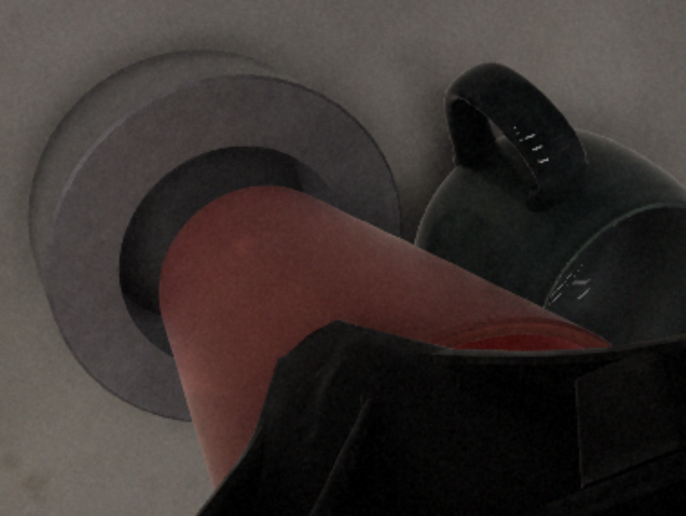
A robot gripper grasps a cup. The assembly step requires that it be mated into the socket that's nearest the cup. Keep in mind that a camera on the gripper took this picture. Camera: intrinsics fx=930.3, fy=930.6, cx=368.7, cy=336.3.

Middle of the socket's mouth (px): (239, 262)
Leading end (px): (257, 281)
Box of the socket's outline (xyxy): [119, 145, 347, 367]
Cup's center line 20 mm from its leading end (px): (279, 306)
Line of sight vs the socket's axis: 27°
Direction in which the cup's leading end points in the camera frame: [-0.41, -0.41, 0.81]
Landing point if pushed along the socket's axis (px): (254, 278)

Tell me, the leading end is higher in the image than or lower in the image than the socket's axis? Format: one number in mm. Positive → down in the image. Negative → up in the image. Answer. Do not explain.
5.9

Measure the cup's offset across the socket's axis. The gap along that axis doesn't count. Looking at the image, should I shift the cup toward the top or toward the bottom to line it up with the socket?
Shift it toward the top of the image.
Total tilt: 0°
